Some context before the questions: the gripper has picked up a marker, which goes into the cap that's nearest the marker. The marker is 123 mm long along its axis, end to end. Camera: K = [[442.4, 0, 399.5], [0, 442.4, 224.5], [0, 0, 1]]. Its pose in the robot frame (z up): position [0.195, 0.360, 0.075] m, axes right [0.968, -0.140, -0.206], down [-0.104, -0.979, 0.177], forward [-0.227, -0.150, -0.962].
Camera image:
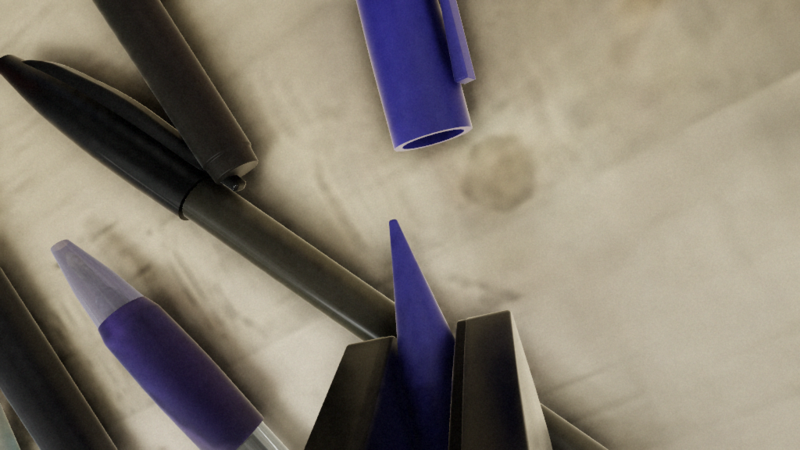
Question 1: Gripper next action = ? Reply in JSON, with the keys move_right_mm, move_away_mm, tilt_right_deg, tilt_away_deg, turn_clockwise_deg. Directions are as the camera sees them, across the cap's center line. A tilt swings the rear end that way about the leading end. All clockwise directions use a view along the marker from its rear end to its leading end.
{"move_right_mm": 8.2, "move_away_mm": 8.1, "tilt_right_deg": 0, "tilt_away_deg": 6, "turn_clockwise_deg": 0}

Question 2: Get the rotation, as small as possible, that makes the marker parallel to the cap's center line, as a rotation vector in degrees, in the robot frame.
[6, 1, -2]

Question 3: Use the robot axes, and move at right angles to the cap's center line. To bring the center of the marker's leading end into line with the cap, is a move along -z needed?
Yes

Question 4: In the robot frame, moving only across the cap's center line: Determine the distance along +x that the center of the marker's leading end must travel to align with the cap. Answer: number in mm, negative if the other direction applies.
6.6

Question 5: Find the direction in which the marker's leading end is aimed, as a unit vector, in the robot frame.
[-0.17, 0.97, -0.20]
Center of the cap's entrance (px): [433, 139]
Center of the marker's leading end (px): [392, 219]
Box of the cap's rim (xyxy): [402, 129, 464, 148]
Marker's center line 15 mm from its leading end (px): [422, 333]
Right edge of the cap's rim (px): [464, 130]
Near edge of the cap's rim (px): [433, 134]
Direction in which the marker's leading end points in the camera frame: [-0.26, -0.96, 0.08]
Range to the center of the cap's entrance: 6.6 cm

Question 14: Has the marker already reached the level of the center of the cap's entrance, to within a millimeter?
No
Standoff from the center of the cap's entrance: 9.8 mm
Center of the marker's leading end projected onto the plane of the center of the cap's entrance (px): [373, 146]
